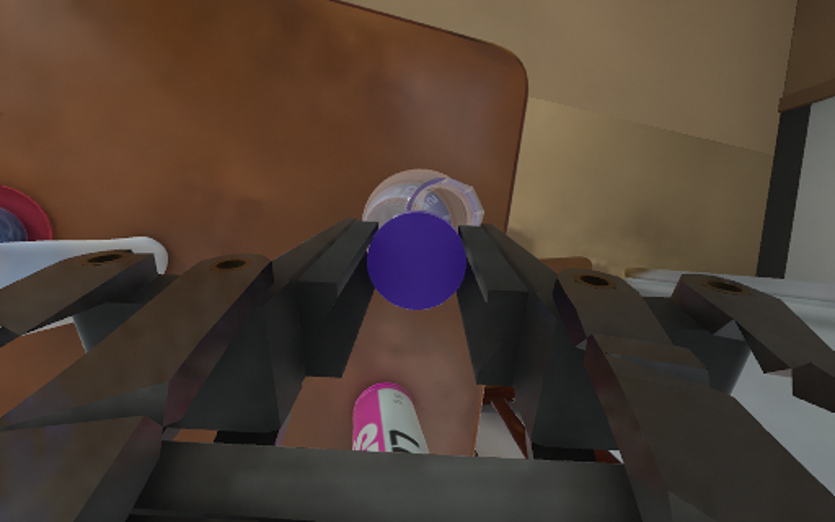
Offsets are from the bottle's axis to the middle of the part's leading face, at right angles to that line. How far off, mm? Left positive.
14 mm

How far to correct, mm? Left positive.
-14 mm

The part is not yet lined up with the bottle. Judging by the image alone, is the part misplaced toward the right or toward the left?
Toward the left

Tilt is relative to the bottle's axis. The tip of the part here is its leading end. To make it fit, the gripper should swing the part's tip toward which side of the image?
Left

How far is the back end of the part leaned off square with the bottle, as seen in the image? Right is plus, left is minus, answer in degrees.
-12°

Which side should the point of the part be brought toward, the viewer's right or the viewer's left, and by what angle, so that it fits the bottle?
The viewer's left, 12°

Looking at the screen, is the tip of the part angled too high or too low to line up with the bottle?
Too high

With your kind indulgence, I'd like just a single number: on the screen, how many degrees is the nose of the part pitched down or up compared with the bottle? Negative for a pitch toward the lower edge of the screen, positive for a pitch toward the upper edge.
+8°

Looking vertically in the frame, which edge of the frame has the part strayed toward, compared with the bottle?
The bottom edge
